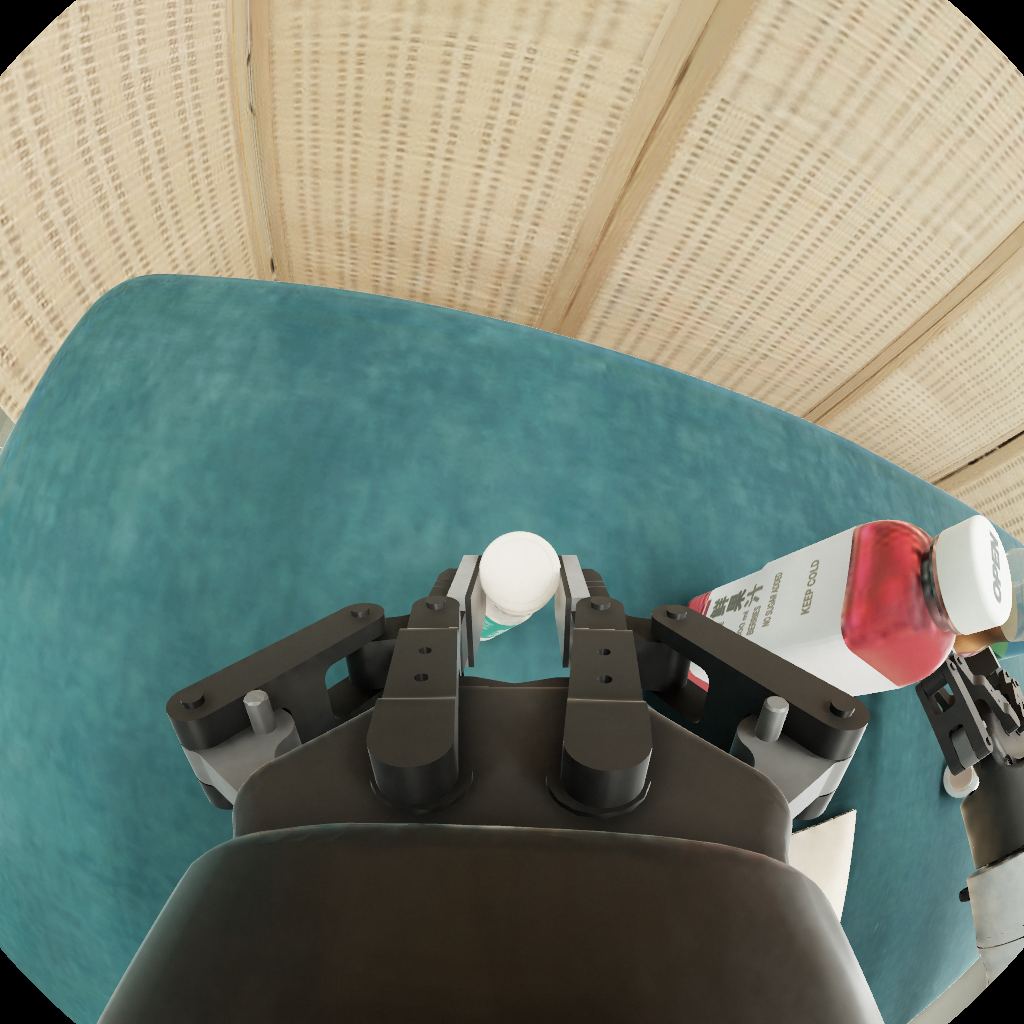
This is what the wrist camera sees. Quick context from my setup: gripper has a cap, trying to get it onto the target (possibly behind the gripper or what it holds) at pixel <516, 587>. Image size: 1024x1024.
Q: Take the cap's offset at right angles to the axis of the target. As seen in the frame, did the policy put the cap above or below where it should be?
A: Above

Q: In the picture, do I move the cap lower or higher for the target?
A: Move it lower in the picture.

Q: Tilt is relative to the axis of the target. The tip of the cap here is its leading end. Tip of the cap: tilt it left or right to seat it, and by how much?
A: Left by 14°

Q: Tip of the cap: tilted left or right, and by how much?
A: Right by 14°

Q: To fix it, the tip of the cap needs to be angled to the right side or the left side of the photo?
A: It needs to be angled to the left side.

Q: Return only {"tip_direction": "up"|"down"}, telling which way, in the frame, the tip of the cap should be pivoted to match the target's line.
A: {"tip_direction": "down"}

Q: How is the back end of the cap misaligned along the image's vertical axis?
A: Tilted down

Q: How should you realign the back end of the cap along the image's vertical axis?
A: Tilt it up
